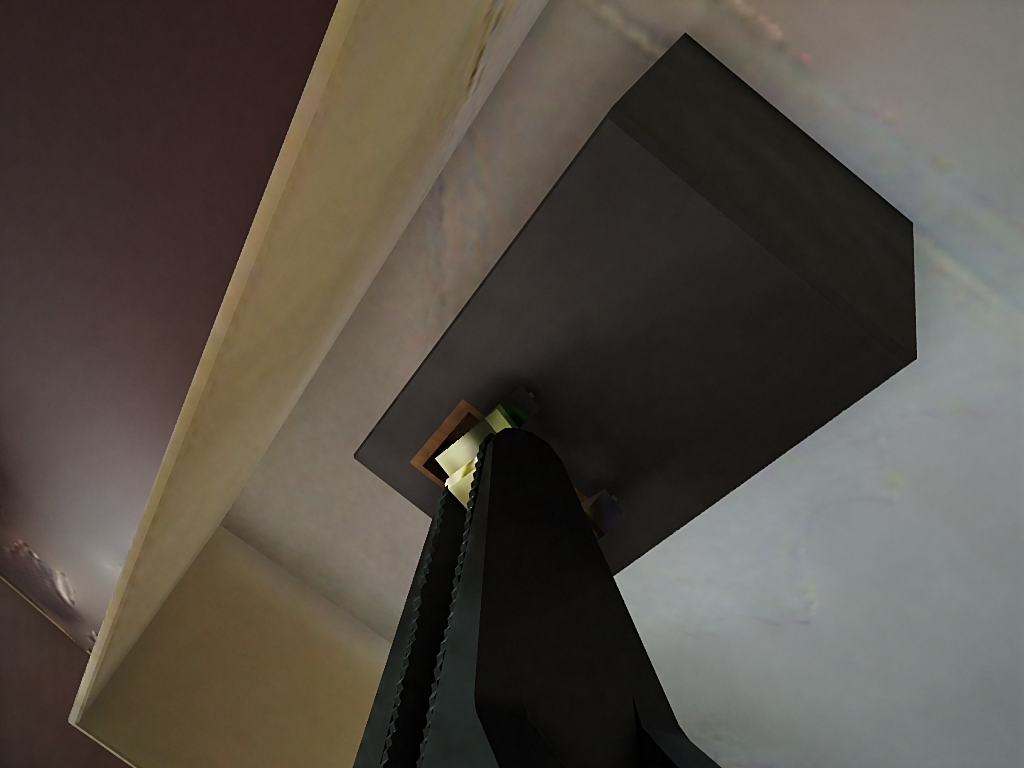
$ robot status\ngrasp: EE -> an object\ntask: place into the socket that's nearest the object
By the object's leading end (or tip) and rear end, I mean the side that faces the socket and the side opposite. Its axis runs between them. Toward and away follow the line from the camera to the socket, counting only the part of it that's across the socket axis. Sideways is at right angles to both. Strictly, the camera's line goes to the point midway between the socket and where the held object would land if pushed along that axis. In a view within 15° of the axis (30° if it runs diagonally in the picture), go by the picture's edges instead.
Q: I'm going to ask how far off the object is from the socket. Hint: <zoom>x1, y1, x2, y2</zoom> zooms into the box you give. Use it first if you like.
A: <zoom>380, 210, 820, 650</zoom>
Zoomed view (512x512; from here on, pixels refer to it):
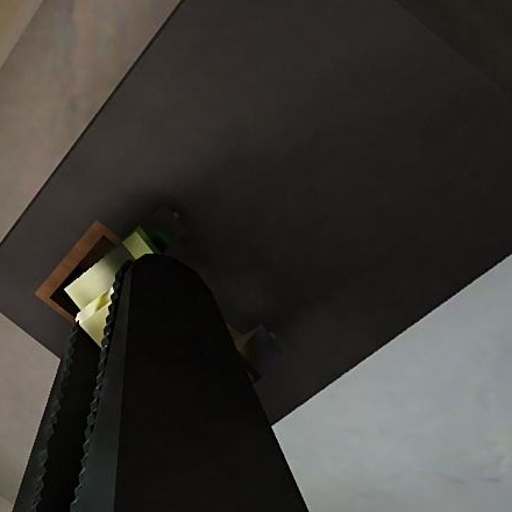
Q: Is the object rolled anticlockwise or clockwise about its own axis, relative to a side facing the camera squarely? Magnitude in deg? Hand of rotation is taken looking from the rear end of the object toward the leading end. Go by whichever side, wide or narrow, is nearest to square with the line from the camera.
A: clockwise, 8°
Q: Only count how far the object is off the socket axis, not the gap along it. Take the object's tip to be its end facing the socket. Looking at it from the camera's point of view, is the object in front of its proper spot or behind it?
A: front
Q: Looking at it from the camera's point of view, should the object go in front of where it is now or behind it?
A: behind
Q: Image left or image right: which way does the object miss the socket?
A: Image right
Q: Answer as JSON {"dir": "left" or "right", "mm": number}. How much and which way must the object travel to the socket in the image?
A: {"dir": "left", "mm": 2.9}
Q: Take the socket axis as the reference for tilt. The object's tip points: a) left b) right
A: b
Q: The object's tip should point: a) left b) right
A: a
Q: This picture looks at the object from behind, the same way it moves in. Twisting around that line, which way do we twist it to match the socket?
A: Counterclockwise.
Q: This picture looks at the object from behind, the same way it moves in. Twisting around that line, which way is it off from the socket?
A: Clockwise.
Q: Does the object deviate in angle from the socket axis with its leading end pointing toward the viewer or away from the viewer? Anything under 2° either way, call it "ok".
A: away
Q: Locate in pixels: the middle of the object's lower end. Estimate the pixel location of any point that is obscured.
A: [196, 293]
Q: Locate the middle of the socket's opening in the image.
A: [145, 322]
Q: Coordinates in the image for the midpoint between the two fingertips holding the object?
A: [138, 263]
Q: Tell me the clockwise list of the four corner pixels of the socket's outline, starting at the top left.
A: [103, 234], [247, 349], [183, 402], [49, 297]
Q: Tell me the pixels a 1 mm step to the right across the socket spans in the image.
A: 10.1
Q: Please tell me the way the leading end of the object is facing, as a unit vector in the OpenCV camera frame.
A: [0.51, -0.39, 0.77]
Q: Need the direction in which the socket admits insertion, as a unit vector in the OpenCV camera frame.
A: [0.36, -0.53, 0.76]
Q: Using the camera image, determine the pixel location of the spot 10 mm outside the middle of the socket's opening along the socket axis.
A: [104, 391]
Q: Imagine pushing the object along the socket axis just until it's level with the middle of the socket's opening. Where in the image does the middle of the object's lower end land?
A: [202, 283]
